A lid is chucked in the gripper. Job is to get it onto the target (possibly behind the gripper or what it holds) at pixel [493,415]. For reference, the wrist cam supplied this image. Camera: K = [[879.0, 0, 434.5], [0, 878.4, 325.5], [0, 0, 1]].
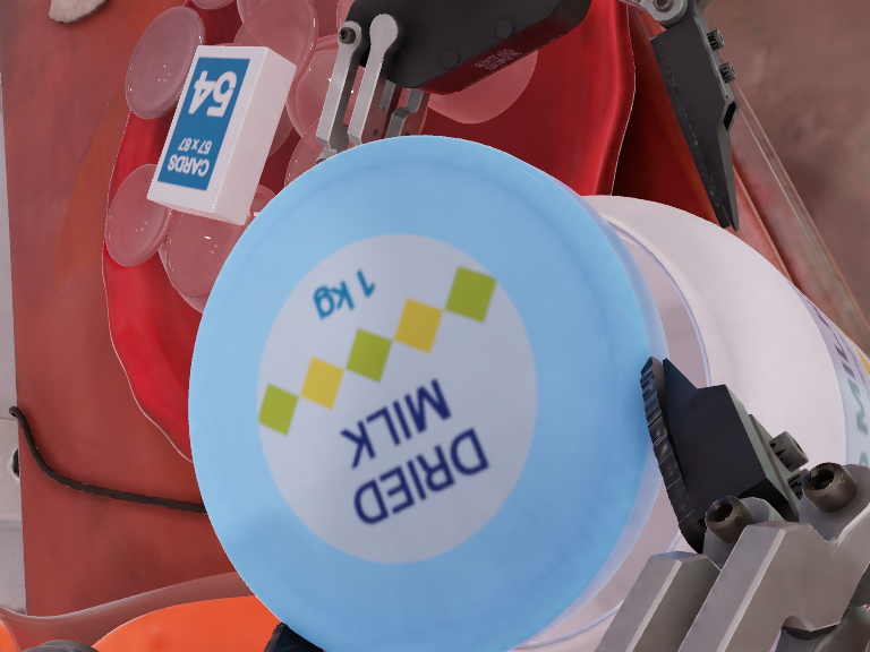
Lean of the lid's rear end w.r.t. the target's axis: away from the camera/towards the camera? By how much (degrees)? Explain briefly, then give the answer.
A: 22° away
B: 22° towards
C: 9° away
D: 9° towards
Leading end at (420,397)
10 mm back along its center line: (398,396)
If it were straight, that would be at (393,390)
The difference has a component of 5.5 px towards the camera
At about 3.4 px/mm, that's 5.5 / 3.4 = 1.6 mm
Its rear end leans asin(1.6 / 10) = 9° that way, so its leading end points away from the camera
=> D
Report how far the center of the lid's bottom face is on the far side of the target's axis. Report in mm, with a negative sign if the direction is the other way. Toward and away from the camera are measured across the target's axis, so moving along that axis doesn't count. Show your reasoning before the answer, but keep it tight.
Leading end at (420,397), target at (493,415)
Gap along the axis ≈ 18.2 mm
Pushed straight on, it lands at (464,408)
Its miss has a component of 30.1 px away from the camera
Scale that way ≈ 3.34 px/mm
Offset = 30.1 / 3.34 = 9.0 mm
=> 9.0
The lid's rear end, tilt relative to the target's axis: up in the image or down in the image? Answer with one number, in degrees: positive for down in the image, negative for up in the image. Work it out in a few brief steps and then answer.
Leading end at (420,397)
10 mm back along its center line: (398,396)
If it were straight, that would be at (393,390)
The difference has a component of 4.8 px down in the image
At about 4.46 px/mm, that's 4.8 / 4.46 = 1.1 mm
Its rear end leans asin(1.1 / 10) = 6° that way, so its leading end points up in the image
=> 6
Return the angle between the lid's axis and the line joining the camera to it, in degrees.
30°
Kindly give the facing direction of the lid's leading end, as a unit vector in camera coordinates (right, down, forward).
[0.48, 0.09, 0.87]
